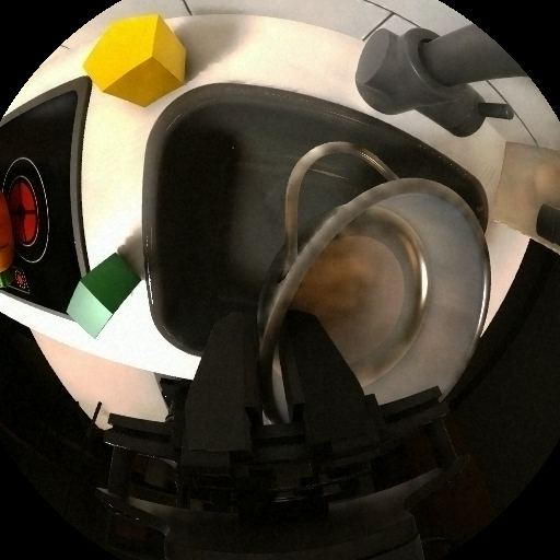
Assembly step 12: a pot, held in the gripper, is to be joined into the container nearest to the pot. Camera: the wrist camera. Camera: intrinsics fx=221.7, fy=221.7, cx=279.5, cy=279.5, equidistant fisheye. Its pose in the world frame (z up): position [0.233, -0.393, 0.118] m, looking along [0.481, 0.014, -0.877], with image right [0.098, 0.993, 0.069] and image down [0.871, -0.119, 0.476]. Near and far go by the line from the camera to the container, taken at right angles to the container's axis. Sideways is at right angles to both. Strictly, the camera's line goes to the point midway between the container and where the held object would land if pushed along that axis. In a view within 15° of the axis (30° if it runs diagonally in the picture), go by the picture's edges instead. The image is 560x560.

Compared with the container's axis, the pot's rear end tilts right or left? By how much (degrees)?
right, 16°
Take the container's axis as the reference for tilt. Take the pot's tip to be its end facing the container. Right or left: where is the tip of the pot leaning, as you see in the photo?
left
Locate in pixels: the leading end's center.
(353, 305)
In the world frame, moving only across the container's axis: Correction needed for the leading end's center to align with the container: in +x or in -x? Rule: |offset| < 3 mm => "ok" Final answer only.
-x
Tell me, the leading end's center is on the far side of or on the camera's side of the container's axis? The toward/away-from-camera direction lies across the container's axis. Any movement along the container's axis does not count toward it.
far side
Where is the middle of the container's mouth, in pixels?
(342, 270)
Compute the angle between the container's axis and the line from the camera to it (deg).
33°
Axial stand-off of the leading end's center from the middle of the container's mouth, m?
0.016 m
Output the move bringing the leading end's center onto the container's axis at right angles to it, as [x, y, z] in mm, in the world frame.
[-14.9, -2.8, 0.0]
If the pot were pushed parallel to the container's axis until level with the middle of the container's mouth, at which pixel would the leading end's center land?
(345, 291)
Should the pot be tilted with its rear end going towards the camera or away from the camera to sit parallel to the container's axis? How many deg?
away, 7°
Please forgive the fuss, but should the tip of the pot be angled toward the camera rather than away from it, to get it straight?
Yes
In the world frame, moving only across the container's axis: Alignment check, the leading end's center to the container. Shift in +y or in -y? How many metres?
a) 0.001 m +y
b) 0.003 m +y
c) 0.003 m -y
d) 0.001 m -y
c
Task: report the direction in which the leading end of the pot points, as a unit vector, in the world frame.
[0.24, -0.17, -0.95]
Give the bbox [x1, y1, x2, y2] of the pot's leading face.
[270, 219, 412, 375]
